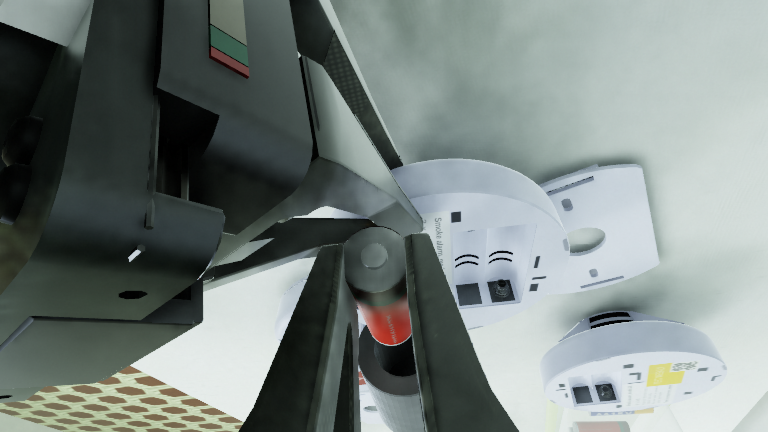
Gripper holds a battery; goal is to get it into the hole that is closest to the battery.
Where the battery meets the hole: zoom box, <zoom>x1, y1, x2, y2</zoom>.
<zoom>320, 190, 550, 420</zoom>
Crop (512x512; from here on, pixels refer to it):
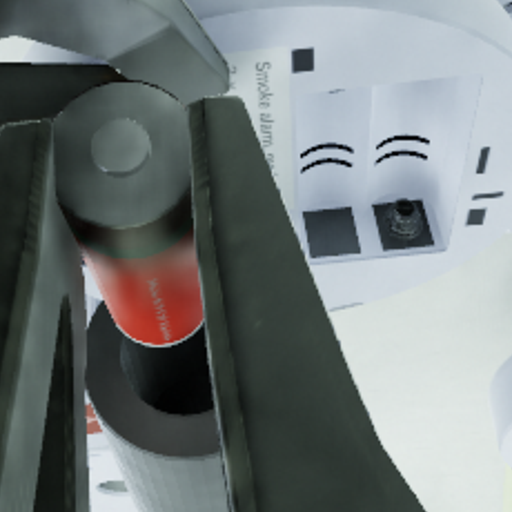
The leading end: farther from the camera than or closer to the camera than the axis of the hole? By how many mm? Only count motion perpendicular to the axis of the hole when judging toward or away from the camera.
5 mm farther
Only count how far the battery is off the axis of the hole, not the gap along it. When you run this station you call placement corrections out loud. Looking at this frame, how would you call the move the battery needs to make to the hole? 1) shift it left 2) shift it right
2
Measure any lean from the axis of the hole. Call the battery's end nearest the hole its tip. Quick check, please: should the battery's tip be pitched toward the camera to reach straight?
Yes
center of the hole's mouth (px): (185, 349)
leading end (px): (159, 293)
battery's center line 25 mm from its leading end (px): (144, 235)
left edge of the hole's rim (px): (121, 364)
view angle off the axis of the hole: 25°
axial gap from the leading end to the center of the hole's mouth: 8 mm
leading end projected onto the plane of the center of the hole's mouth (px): (166, 322)
